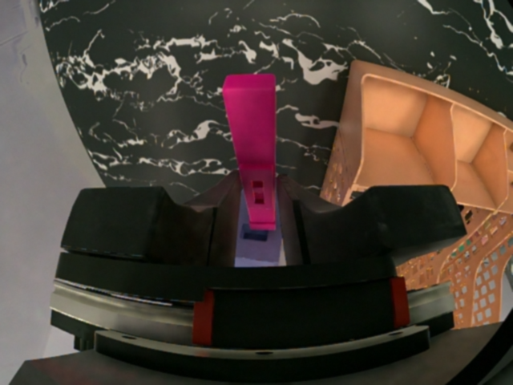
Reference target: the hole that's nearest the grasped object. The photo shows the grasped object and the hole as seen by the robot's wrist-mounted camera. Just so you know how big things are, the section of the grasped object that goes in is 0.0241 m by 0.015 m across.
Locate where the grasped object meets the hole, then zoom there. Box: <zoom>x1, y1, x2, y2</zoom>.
<zoom>200, 120, 320, 240</zoom>
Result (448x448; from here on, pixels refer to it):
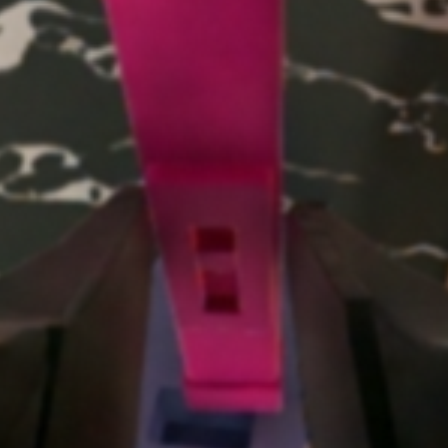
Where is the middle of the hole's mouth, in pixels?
(202, 419)
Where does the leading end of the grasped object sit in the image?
(235, 385)
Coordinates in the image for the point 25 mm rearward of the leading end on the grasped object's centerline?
(232, 345)
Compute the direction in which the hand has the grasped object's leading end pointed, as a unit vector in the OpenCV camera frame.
[0.06, 0.50, 0.87]
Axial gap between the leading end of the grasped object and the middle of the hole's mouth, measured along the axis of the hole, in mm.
8.6 mm
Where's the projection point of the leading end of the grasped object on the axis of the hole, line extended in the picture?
(200, 401)
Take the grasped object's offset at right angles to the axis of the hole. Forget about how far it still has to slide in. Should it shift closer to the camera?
Yes
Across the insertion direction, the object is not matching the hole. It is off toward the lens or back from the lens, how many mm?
Back from the lens, 4.2 mm.
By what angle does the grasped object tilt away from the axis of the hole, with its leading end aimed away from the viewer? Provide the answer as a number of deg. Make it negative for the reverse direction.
13
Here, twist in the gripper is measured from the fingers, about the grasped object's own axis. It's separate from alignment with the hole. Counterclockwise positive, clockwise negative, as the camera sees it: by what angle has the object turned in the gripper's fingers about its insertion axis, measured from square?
-4°
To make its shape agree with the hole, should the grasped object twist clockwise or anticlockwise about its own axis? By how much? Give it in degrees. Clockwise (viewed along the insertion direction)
6 deg clockwise
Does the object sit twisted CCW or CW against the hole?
It sits twisted 6° CCW.
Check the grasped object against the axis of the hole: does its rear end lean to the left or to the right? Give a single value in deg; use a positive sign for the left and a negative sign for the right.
1
